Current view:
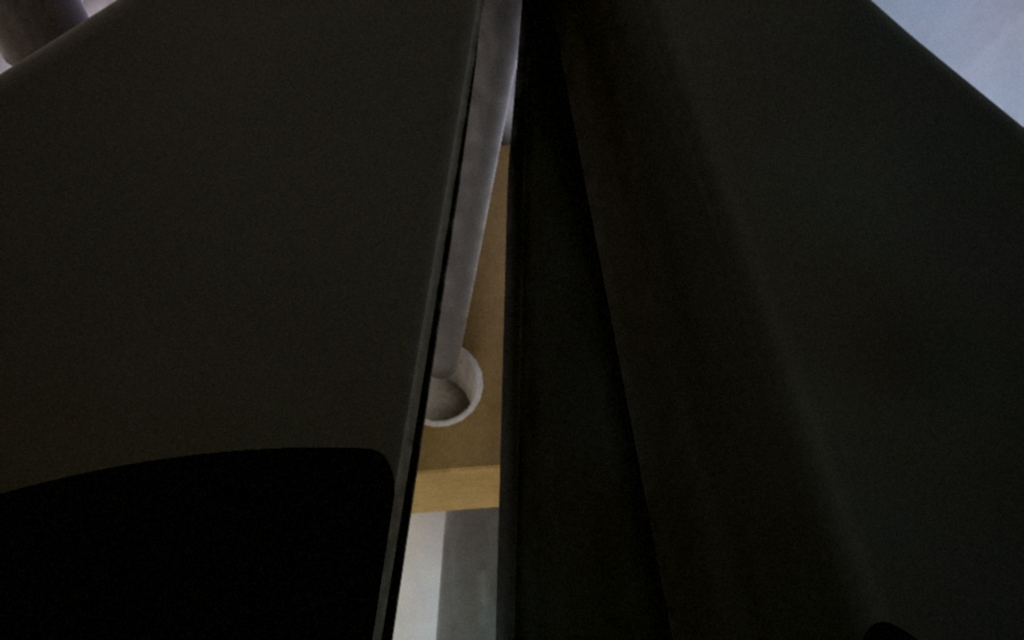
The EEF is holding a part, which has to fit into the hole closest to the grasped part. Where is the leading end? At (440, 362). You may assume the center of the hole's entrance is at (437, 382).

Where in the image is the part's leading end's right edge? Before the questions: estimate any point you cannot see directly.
(458, 364)

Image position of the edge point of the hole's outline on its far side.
(441, 345)

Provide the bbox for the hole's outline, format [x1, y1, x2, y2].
[396, 345, 477, 421]

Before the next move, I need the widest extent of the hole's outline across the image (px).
80

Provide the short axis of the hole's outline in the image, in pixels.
75

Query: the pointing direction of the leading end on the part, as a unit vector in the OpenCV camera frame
[-0.11, 0.40, 0.91]

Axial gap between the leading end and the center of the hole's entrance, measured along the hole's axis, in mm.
0.9 mm

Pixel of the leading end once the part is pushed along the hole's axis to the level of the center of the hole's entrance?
(440, 365)

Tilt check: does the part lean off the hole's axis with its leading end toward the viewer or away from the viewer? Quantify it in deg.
1 deg toward

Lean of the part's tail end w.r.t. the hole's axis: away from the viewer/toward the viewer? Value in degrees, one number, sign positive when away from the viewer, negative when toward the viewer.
1

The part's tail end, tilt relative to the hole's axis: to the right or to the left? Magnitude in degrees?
1 deg right

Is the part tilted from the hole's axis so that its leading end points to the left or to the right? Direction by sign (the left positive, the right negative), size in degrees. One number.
1

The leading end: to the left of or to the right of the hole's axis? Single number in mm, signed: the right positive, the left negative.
0.2

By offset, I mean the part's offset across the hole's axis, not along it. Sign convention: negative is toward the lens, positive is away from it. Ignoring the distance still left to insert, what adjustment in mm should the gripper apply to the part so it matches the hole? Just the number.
-2.3

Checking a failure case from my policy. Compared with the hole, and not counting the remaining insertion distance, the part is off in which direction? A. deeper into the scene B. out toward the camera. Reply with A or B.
A
